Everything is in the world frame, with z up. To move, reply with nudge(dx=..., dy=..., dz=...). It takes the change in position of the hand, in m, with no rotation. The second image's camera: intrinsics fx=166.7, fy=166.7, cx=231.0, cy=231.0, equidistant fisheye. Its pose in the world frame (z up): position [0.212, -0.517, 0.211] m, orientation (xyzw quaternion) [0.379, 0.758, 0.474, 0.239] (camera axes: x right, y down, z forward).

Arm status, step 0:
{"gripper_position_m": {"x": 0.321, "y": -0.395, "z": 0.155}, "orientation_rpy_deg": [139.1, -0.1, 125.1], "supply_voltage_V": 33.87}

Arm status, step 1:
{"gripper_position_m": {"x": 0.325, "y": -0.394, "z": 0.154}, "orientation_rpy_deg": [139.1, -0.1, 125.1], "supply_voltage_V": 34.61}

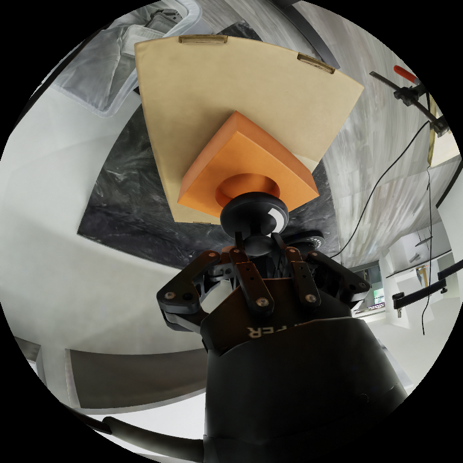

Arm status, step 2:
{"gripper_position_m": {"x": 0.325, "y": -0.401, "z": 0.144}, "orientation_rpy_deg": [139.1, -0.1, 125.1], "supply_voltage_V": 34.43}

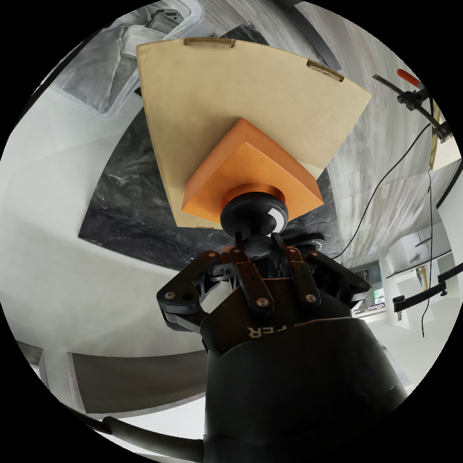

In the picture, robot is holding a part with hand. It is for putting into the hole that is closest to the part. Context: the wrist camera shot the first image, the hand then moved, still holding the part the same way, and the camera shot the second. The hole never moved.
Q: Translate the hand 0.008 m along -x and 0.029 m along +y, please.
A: nudge(dx=-0.008, dy=0.029, dz=0.000)
